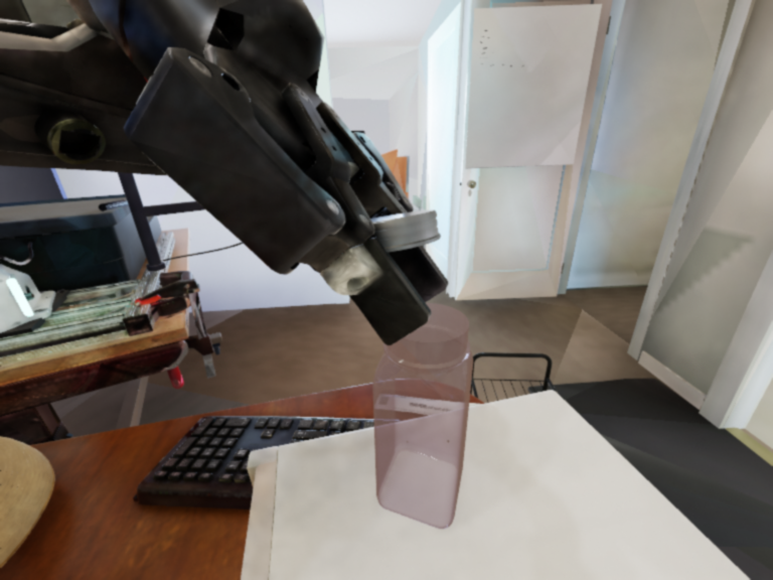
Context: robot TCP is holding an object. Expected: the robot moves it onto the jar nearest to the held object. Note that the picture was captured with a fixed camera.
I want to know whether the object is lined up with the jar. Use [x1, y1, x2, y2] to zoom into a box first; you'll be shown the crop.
[230, 80, 510, 360]
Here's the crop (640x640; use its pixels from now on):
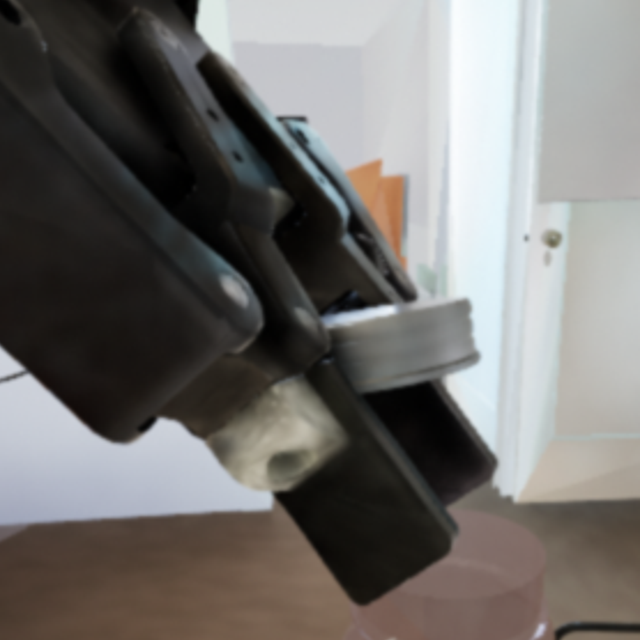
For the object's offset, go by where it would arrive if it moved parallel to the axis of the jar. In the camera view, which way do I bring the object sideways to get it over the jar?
To the right
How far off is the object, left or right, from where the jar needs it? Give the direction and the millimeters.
16 mm left
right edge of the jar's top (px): (545, 547)
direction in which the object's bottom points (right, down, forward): [0.16, 0.95, 0.26]
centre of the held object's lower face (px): (367, 375)
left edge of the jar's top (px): (355, 548)
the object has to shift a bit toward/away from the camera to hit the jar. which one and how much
toward, 10 mm
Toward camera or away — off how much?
10 mm away from the camera.
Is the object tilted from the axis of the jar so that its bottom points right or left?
right
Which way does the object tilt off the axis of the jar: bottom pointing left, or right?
right
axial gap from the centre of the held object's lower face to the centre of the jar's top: 33 mm
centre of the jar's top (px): (449, 548)
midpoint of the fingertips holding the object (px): (449, 531)
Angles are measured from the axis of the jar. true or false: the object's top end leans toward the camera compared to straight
false
